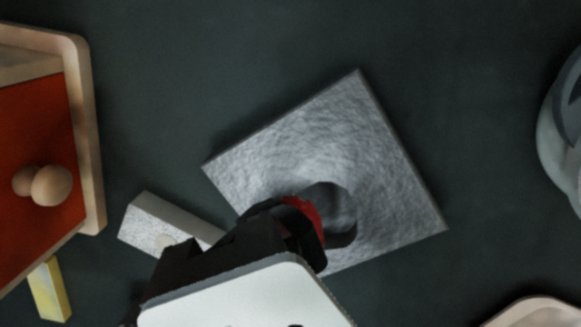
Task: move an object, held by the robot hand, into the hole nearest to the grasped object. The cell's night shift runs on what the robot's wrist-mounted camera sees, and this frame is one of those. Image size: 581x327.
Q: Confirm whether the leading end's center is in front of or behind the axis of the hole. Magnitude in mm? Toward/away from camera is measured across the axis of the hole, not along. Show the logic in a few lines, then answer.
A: Leading end at (284,231), hole at (317,218)
Gap along the axis ≈ 9.8 mm
Pushed straight in, it lands at (286,222)
Its miss has a component of 10.2 px away from the viewer
Scale that way ≈ 1.26 px/mm
Offset = 10.2 / 1.26 = 8.1 mm
Answer: 8.1 mm behind
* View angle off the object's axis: 37 deg
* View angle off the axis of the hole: 35 deg
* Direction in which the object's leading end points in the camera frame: [0.02, -0.44, 0.90]
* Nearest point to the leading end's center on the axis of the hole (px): (315,227)
